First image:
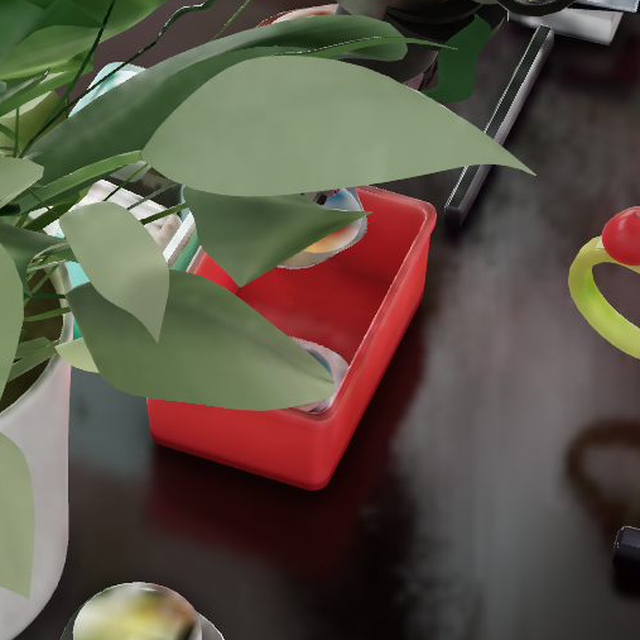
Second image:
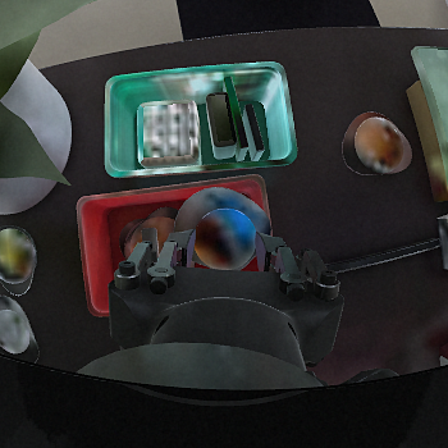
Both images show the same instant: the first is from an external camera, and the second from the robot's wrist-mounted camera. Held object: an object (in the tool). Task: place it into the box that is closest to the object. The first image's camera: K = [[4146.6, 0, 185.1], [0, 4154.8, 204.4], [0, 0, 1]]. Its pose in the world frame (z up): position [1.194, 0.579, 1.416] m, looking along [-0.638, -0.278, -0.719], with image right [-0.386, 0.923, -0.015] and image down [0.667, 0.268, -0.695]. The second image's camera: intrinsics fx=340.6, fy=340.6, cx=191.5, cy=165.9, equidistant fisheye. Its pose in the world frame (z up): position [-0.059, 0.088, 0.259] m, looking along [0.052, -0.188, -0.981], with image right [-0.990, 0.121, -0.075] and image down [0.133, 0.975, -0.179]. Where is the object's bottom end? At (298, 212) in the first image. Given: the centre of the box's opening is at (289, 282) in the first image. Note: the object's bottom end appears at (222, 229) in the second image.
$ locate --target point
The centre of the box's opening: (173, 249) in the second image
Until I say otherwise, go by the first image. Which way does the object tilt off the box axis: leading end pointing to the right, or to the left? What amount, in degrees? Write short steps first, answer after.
Leading end at (298, 212)
10 mm back along its center line: (301, 199)
If it were straight, that would be at (298, 198)
The difference has a component of 2.3 px to the right
At about 2.14 px/mm, that's 2.3 / 2.14 = 1.1 mm
Its back end leans asin(1.1 / 10) = 6° that way, so its leading end points to the left
=> 6 degrees left
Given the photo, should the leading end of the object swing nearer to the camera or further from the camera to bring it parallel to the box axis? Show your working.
Leading end at (298, 212)
10 mm back along its center line: (301, 199)
If it were straight, that would be at (298, 198)
The difference has a component of 1.2 px nearer to the camera
At about 1.54 px/mm, that's 1.2 / 1.54 = 0.8 mm
Its back end leans asin(0.8 / 10) = 5° that way, so its leading end points further from the camera
=> nearer
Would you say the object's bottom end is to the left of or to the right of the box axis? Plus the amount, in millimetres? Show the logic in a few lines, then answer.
Leading end at (298, 212), box at (289, 282)
Gap along the axis ≈ 6.9 mm
Pushed straight in, it lands at (298, 223)
Its miss has a component of 9.0 px to the right
Scale that way ≈ 2.14 px/mm
Offset = 9.0 / 2.14 = 4.2 mm
=> 4.2 mm right
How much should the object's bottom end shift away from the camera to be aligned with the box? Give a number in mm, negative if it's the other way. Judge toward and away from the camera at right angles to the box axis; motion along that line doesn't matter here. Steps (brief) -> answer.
Leading end at (298, 212), box at (289, 282)
Gap along the axis ≈ 6.9 mm
Pushed straight in, it lands at (298, 223)
Its miss has a component of 59.8 px further from the camera
Scale that way ≈ 1.56 px/mm
Offset = 59.8 / 1.56 = 38.3 mm
=> -38.3
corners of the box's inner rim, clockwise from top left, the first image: (257, 157), (431, 207), (323, 415), (141, 360)
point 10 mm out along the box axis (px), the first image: (289, 268)
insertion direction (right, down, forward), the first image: [0.01, 0.70, 0.72]
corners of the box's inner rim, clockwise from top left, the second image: (79, 200), (260, 177), (275, 295), (92, 312)
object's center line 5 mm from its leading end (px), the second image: (222, 230)
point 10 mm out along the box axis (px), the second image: (171, 250)
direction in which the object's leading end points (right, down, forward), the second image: [0.09, 0.05, 0.99]
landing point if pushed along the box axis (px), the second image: (222, 229)
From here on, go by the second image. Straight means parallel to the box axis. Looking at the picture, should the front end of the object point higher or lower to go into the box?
lower
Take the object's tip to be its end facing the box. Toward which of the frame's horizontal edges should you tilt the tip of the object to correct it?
Toward the bottom edge
